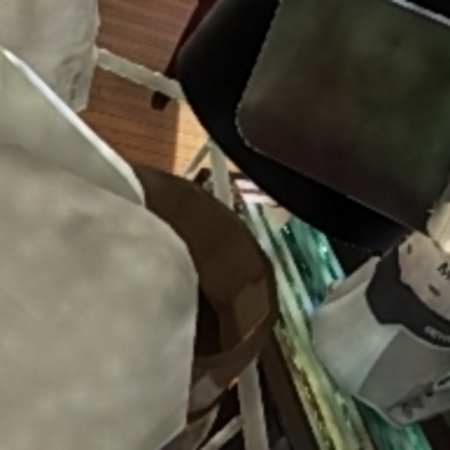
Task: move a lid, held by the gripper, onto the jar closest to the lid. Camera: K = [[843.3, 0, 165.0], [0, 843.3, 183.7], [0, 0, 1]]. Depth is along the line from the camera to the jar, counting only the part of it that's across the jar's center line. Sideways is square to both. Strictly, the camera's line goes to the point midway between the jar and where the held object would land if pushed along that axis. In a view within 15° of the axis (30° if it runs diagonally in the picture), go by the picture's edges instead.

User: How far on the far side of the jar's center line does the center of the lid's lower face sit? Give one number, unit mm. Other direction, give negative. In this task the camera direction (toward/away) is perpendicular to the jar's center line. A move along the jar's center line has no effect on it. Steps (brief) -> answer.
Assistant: Leading end at (292, 139), jar at (172, 257)
Gap along the axis ≈ 20.3 mm
Pushed straight on, it lands at (229, 221)
Its miss has a component of 62.5 px further from the camera
Scale that way ≈ 3.97 px/mm
Offset = 62.5 / 3.97 = 15.7 mm
So: 15.7

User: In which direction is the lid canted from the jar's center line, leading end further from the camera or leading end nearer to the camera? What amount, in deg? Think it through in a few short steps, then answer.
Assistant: Leading end at (292, 139)
10 mm back along its center line: (335, 92)
If it were straight, that would be at (328, 92)
The difference has a component of 5.6 px further from the camera
At about 3.13 px/mm, that's 5.6 / 3.13 = 1.8 mm
Its tail end leans asin(1.8 / 10) = 10° that way, so its leading end points nearer to the camera
So: Nearer, 10°

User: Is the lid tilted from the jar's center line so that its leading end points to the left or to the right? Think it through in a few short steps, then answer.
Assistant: Leading end at (292, 139)
10 mm back along its center line: (335, 92)
If it were straight, that would be at (328, 92)
The difference has a component of 5.4 px to the right
At about 6.81 px/mm, that's 5.4 / 6.81 = 0.8 mm
Its tail end leans asin(0.8 / 10) = 5° that way, so its leading end points to the left
So: Left
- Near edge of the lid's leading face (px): (259, 190)
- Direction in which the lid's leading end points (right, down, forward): [-0.57, 0.67, 0.47]
